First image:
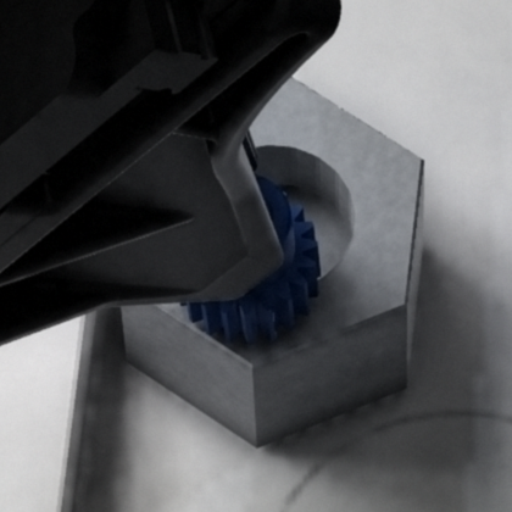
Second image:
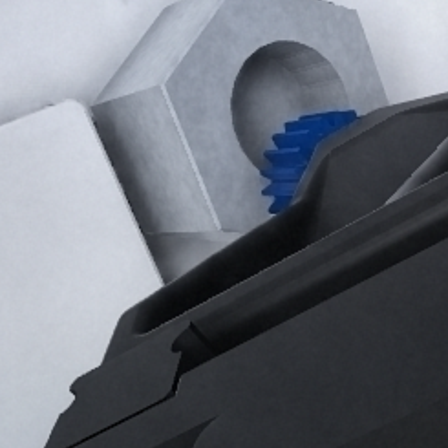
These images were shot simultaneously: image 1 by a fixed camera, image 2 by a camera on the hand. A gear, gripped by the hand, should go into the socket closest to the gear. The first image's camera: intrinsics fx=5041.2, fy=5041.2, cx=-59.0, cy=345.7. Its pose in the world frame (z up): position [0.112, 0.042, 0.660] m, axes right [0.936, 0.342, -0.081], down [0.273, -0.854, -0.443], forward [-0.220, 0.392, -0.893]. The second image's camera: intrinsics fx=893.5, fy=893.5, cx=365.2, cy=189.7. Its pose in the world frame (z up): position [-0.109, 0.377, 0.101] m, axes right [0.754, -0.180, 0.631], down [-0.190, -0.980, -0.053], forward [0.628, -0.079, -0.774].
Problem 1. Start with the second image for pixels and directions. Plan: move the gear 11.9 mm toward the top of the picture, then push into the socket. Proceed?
Yes. It's already straight, so go ahead.
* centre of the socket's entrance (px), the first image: [271, 218]
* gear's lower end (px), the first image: [248, 279]
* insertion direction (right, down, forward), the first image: [0.08, 0.44, 0.89]
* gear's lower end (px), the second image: [313, 177]
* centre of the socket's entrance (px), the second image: [293, 112]
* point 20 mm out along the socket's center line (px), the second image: [365, 97]
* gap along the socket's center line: 1.9 mm
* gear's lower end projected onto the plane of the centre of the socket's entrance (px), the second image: [307, 178]
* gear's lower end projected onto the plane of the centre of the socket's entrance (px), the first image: [248, 284]
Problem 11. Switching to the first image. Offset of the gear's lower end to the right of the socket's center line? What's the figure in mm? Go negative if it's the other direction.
-4.1
